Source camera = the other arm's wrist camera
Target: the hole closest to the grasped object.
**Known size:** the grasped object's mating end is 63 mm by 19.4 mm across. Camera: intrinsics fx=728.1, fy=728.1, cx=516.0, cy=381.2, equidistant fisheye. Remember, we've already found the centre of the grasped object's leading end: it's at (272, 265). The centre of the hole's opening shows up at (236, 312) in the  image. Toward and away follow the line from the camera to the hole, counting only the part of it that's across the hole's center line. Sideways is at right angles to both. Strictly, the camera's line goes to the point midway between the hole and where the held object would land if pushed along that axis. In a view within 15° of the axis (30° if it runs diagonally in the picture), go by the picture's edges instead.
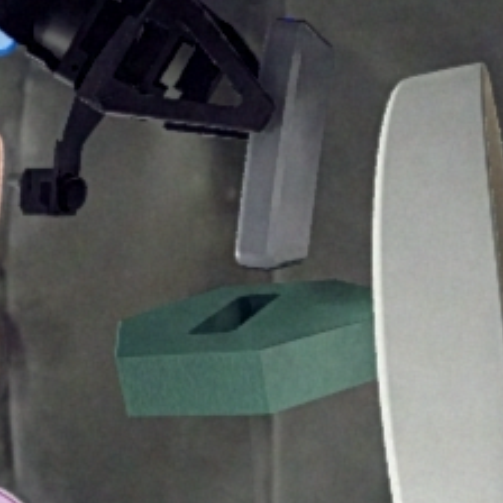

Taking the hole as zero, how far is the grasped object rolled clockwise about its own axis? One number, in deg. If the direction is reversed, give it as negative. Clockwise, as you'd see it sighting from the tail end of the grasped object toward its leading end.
-1
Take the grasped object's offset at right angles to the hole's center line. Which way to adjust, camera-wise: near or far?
Near.
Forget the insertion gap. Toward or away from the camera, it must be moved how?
Toward the camera
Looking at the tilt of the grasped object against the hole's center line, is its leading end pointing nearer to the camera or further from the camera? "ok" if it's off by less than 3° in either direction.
nearer
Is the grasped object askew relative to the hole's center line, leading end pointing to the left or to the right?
left
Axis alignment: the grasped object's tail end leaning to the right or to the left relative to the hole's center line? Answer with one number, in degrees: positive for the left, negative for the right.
-13
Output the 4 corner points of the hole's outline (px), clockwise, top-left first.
(183, 335), (240, 295), (283, 292), (232, 332)
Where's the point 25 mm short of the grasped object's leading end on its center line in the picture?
(278, 215)
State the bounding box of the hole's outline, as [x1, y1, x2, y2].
[183, 292, 283, 335]
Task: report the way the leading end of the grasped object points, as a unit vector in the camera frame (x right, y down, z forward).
[-0.15, 0.97, 0.22]
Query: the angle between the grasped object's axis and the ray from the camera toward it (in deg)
84
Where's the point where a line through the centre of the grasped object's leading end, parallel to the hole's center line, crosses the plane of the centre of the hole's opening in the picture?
(276, 297)
